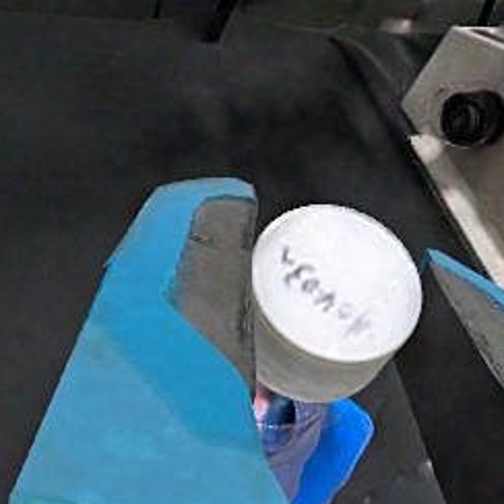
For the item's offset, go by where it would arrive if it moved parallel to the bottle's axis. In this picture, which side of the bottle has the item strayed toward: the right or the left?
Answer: It has strayed toward the right.

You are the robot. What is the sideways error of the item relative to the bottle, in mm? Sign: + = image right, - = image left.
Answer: +4 mm

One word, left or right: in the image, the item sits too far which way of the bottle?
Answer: right

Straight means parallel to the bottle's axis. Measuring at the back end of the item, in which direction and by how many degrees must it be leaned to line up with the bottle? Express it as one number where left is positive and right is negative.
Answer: -5°

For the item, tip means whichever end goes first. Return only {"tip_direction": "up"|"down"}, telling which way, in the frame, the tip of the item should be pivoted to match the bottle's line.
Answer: {"tip_direction": "down"}

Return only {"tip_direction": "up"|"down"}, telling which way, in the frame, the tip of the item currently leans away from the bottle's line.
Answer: {"tip_direction": "up"}

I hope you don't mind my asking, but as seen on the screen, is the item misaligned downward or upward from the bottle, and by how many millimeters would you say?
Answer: Upward, 6 mm
